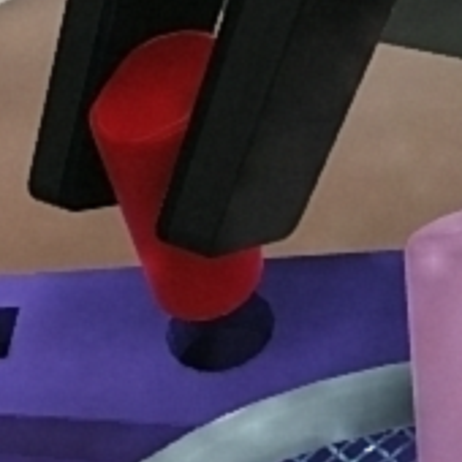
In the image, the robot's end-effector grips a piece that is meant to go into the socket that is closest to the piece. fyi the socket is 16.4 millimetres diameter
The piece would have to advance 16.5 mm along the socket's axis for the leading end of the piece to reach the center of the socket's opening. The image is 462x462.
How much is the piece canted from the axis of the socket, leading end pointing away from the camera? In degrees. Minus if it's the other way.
2.7
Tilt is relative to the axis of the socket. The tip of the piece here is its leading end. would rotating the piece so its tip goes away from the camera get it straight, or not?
no
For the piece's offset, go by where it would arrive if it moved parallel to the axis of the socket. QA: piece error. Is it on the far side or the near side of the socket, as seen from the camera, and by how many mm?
Near side, 2 mm
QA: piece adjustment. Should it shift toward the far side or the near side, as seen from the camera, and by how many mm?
Far side, 2 mm
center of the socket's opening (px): [218, 328]
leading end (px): [206, 281]
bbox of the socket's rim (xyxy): [166, 286, 273, 371]
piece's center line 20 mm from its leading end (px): [185, 198]
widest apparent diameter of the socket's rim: 110 px
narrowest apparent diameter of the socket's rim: 81 px
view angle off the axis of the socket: 32.0°
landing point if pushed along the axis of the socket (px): [216, 337]
